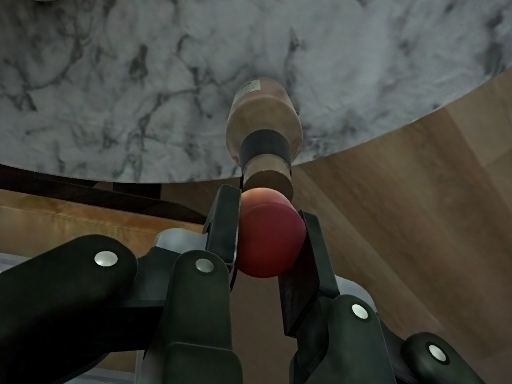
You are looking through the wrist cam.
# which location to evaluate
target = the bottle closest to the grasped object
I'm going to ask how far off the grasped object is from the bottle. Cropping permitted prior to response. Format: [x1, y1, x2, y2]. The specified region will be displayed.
[180, 150, 340, 310]
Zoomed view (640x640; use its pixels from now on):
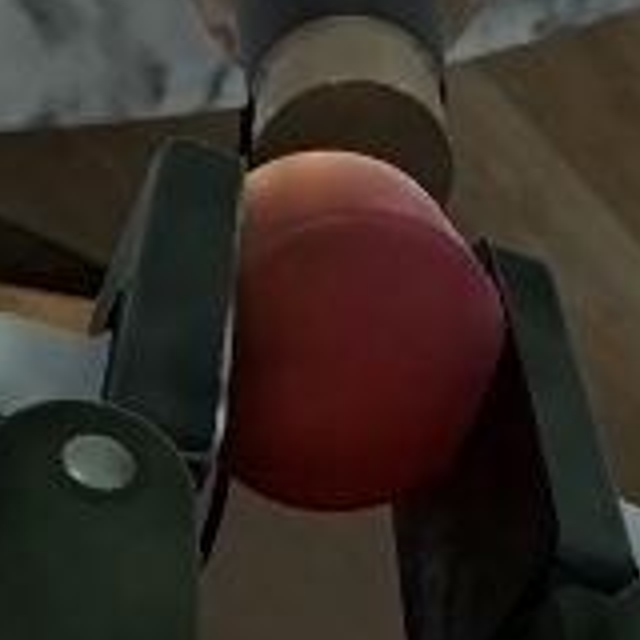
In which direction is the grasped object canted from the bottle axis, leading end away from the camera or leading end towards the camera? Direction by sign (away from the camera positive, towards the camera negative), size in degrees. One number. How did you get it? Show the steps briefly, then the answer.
Leading end at (319,285)
10 mm back along its center line: (335,327)
If it were straight, that would be at (320,348)
The difference has a component of 18.3 px towards the camera
At about 10.27 px/mm, that's 18.3 / 10.27 = 1.8 mm
Its tail end leans asin(1.8 / 10) = 10° that way, so its leading end points away from the camera
=> 10
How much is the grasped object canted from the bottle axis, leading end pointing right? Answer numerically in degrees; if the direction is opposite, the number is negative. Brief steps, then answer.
Leading end at (319,285)
10 mm back along its center line: (335,327)
If it were straight, that would be at (320,348)
The difference has a component of 15.7 px right
At about 12.2 px/mm, that's 15.7 / 12.2 = 1.3 mm
Its tail end leans asin(1.3 / 10) = 7° that way, so its leading end points left
=> -7
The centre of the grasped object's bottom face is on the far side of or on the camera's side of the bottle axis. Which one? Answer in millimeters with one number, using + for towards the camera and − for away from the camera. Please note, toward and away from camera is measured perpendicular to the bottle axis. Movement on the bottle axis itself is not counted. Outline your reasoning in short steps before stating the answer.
Leading end at (319,285), bottle at (352,173)
Gap along the axis ≈ 22.4 mm
Pushed straight on, it lands at (316,173)
Its miss has a component of 1.9 px towards the camera
Scale that way ≈ 8.63 px/mm
Offset = 1.9 / 8.63 = 0.2 mm
=> 0.2
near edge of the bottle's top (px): (348,78)
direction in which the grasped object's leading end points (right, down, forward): [-0.12, -0.26, 0.96]
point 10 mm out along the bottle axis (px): (356,219)
